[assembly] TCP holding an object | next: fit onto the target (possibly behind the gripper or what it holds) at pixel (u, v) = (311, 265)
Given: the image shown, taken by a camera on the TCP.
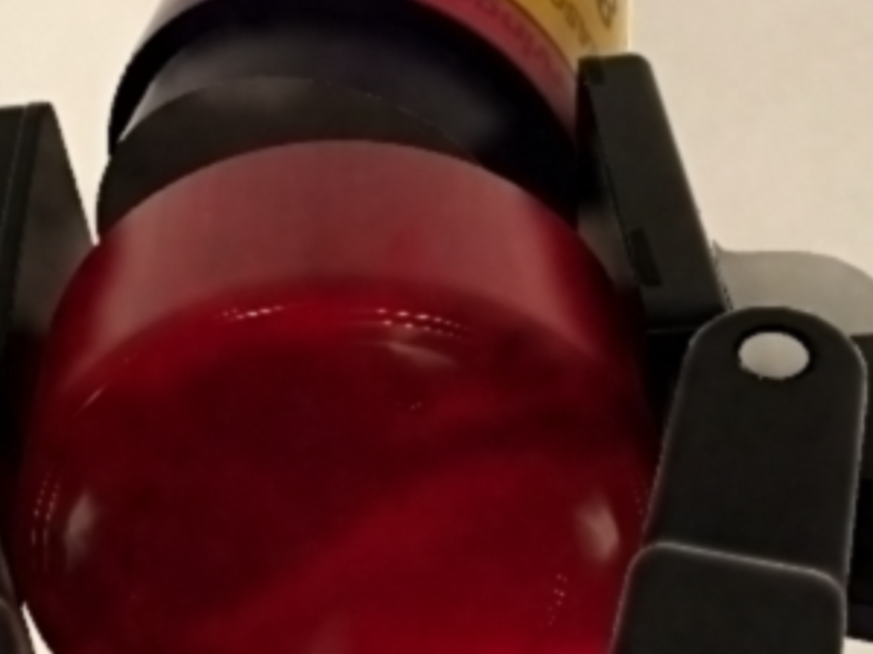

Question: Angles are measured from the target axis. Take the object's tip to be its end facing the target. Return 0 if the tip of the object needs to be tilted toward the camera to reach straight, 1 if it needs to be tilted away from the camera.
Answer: 0
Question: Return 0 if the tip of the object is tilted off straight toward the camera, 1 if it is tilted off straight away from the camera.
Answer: 1
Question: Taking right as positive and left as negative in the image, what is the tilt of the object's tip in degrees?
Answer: -11°
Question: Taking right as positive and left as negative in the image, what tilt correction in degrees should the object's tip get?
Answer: 11°
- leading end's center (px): (340, 400)
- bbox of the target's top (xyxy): [96, 80, 535, 423]
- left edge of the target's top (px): (96, 191)
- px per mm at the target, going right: 10.8
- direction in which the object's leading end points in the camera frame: [-0.01, -0.50, 0.86]
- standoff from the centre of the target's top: 15.6 mm
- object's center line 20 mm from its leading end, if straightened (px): (280, 585)
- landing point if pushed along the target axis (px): (378, 280)
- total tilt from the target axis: 17°
